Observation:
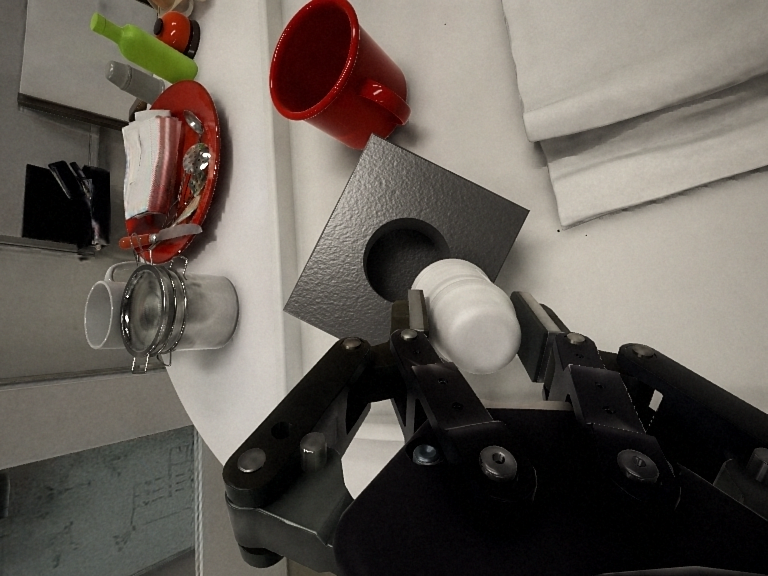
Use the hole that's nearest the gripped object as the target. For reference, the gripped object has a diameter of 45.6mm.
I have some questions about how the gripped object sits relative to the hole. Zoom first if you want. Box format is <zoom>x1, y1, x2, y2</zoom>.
<zoom>280, 160, 540, 420</zoom>
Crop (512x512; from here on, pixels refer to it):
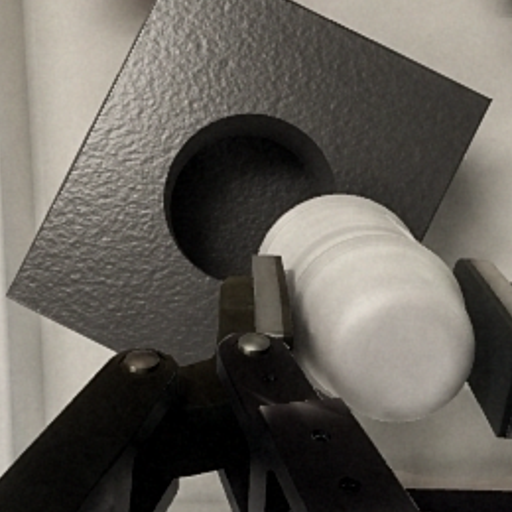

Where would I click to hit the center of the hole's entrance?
[250, 199]

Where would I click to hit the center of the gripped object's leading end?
[337, 276]

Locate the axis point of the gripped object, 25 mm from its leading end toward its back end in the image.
[353, 297]

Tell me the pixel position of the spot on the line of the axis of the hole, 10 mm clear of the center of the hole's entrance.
[252, 196]

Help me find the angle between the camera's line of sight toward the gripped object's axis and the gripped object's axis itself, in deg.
15 deg

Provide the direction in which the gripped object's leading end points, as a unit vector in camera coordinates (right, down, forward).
[0.02, -0.17, 0.99]

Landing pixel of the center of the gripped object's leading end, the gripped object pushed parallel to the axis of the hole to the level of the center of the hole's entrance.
[331, 276]

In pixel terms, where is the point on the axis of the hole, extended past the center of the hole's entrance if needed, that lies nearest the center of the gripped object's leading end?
[251, 196]

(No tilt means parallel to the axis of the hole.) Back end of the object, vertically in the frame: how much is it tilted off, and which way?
11°, down

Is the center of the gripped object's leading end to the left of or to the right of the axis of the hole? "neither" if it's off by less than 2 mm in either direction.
Right

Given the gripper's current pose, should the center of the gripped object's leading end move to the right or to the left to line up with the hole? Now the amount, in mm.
Left, 23.4 mm

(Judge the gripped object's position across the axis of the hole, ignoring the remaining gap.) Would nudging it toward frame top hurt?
No
